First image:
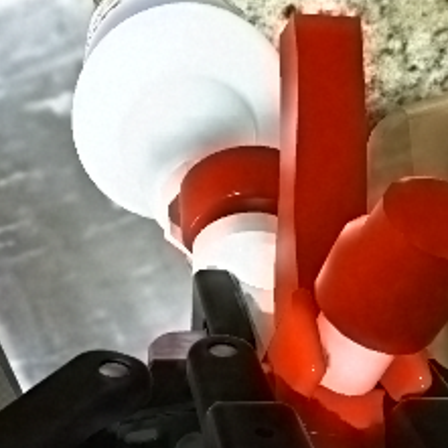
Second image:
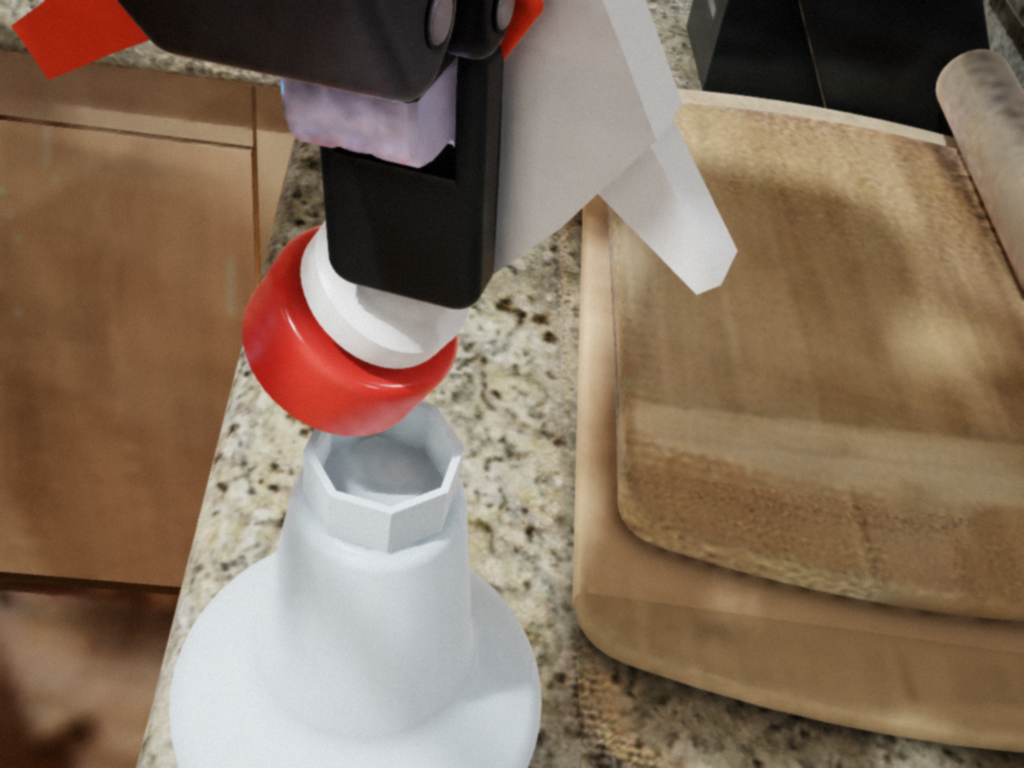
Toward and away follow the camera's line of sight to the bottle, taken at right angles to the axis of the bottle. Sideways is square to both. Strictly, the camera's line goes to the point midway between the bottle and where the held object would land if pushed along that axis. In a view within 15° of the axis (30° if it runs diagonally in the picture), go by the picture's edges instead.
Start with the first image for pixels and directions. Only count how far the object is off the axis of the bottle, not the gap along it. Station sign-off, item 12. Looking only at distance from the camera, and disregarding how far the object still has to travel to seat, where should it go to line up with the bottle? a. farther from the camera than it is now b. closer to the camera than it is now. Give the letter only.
a
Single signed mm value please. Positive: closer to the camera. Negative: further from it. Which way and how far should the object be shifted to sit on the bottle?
-9.8
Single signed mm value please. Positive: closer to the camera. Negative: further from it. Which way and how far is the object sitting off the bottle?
9.8
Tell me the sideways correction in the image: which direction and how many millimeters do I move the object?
Left, 10.6 mm
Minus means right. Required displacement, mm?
10.6 mm
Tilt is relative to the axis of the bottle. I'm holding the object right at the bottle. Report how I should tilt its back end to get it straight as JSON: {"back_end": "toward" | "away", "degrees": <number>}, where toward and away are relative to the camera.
{"back_end": "toward", "degrees": 23}
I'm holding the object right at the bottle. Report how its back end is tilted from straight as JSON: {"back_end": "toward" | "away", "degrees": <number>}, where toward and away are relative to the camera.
{"back_end": "away", "degrees": 23}
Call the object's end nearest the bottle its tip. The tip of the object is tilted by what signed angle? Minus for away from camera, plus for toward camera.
+23°
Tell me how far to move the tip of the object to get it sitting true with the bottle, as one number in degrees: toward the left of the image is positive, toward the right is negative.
10°
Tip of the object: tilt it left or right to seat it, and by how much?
Left by 10°
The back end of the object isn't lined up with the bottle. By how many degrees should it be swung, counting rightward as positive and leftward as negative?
+10°
